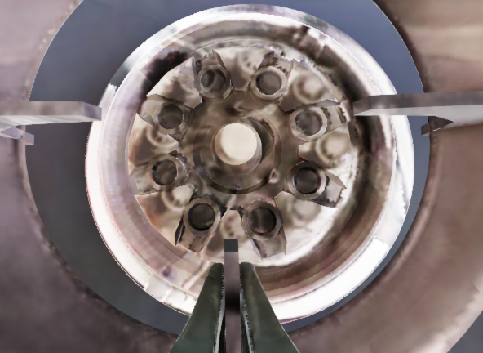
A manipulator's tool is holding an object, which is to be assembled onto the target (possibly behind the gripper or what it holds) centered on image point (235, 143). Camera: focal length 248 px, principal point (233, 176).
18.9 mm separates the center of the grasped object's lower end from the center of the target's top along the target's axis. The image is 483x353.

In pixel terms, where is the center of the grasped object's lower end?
(229, 136)

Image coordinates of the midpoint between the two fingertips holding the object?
(232, 273)

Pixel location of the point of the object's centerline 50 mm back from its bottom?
(227, 103)

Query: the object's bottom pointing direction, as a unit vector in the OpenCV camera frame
[-0.01, 0.05, 1.00]

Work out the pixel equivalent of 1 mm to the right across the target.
1.6

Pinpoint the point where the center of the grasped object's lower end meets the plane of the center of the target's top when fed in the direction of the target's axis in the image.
(231, 145)

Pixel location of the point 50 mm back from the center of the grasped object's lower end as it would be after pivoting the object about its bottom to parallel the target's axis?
(216, 91)

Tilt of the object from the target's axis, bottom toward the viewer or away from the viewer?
Away

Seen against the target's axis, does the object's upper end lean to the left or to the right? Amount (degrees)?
Right, 3°

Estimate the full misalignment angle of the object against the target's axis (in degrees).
7°
